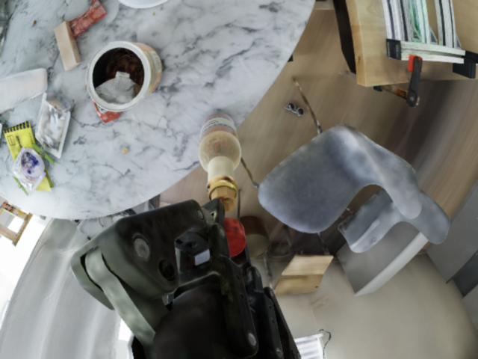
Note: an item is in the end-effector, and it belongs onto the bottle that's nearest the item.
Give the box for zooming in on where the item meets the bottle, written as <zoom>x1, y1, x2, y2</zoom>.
<zoom>190, 160, 290, 260</zoom>
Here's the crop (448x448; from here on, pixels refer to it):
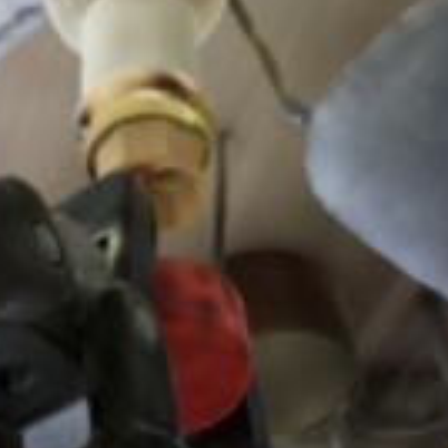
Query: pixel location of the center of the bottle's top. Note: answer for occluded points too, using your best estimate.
(153, 197)
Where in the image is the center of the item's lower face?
(163, 320)
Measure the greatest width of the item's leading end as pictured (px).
159
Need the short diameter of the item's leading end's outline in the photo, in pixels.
121
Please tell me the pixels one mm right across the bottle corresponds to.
5.8
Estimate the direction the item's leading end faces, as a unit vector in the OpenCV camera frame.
[-0.11, -0.42, 0.90]
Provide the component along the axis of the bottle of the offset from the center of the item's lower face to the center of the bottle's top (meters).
0.0266
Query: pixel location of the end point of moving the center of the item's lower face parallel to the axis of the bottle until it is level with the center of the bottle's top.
(152, 207)
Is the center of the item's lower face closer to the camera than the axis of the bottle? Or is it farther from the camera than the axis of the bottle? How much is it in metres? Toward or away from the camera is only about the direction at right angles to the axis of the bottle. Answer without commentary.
0.0022 m farther
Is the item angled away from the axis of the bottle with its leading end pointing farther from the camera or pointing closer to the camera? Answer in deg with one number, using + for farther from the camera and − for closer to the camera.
+9
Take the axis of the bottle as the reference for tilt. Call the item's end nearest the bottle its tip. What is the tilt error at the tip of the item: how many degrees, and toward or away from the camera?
9° away from the camera
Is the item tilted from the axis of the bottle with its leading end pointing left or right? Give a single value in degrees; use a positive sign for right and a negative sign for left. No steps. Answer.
0
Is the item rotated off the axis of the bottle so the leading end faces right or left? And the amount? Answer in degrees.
0 degrees
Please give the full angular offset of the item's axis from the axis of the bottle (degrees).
9
